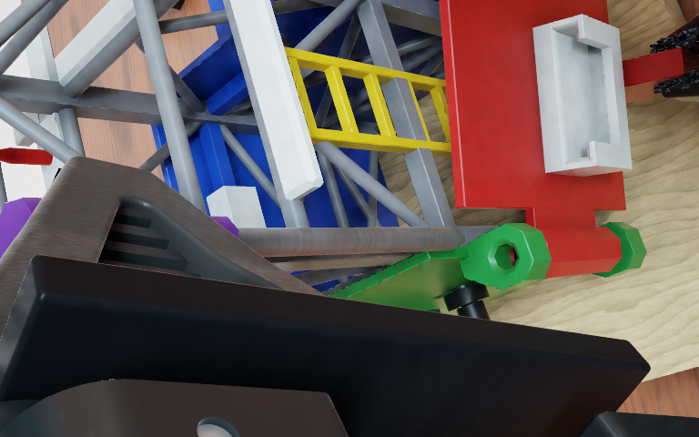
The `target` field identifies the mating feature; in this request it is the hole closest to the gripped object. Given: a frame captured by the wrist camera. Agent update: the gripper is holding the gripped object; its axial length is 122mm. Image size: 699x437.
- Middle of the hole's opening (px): (503,256)
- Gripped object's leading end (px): (462,238)
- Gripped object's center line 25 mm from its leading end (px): (402,239)
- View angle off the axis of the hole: 32°
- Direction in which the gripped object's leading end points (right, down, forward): [0.68, 0.01, 0.73]
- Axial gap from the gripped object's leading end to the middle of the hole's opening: 6.5 mm
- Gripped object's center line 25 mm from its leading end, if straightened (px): (403,240)
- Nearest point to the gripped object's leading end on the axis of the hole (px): (489,257)
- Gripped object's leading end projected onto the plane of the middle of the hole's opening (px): (476,238)
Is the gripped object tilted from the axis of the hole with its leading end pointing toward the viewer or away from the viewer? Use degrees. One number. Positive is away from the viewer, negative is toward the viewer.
-1
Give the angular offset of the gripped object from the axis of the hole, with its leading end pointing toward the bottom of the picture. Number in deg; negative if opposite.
0
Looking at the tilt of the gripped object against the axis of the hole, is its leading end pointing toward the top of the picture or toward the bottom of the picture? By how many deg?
0°
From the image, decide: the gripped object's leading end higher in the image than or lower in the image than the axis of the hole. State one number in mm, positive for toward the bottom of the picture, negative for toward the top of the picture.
-5.3
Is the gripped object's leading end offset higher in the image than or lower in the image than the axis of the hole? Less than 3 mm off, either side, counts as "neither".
Higher
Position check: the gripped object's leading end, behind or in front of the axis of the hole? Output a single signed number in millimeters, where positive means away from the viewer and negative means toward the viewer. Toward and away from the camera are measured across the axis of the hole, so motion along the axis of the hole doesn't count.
8.2
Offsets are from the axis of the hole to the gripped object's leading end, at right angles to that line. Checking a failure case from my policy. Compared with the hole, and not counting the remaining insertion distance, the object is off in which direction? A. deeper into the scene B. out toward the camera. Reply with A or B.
A
